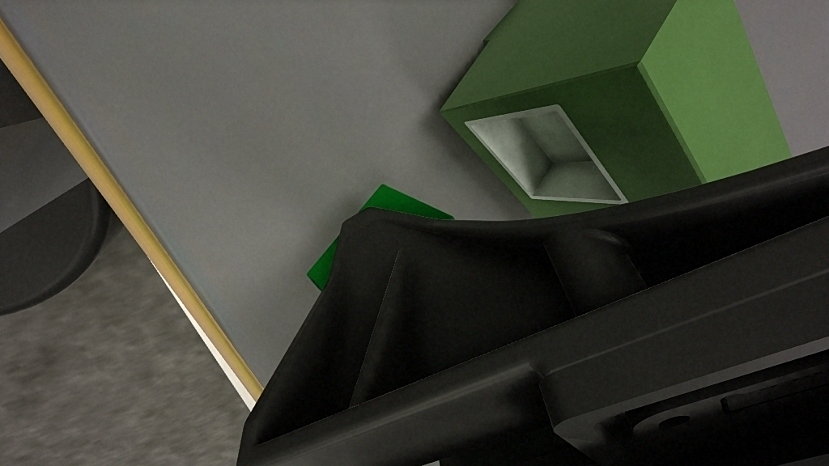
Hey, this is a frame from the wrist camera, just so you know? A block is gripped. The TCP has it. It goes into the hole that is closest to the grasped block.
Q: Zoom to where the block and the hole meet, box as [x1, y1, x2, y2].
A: [300, 0, 720, 420]
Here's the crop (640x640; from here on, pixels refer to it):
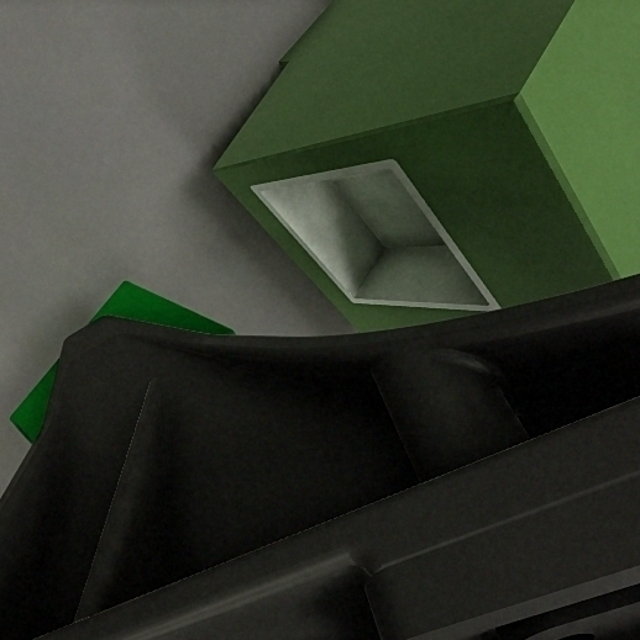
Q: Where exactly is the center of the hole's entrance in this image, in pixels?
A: (369, 245)
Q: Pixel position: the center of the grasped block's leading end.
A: (221, 354)
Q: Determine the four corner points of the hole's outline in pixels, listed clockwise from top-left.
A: (259, 191), (391, 168), (490, 305), (354, 298)
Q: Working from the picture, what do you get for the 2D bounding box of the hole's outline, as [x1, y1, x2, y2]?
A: [259, 168, 490, 305]
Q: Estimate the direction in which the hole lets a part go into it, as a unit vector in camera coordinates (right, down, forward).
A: [0.55, -0.81, 0.20]
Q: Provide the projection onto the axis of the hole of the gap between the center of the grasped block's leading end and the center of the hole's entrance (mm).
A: 37.0 mm
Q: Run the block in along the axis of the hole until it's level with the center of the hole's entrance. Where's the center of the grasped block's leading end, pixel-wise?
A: (307, 223)
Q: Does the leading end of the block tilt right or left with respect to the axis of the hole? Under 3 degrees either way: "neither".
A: right
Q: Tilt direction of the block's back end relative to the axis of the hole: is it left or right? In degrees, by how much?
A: left, 5 degrees
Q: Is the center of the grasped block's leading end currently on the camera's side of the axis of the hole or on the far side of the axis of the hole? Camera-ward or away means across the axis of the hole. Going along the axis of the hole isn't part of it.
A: far side
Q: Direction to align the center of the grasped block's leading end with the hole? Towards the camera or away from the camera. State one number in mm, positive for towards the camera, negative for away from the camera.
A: 5.4
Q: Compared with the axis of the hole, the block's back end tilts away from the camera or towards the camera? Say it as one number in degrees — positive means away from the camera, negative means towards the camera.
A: 3
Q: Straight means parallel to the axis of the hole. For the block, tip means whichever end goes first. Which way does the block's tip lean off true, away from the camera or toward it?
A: Toward
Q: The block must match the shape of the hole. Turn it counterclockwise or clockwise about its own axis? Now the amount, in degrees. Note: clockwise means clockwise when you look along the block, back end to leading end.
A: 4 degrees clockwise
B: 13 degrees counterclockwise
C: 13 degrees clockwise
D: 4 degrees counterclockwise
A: B
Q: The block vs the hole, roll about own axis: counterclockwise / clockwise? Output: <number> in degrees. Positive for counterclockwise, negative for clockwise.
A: -13
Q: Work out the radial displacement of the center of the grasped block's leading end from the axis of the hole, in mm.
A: 15.1 mm
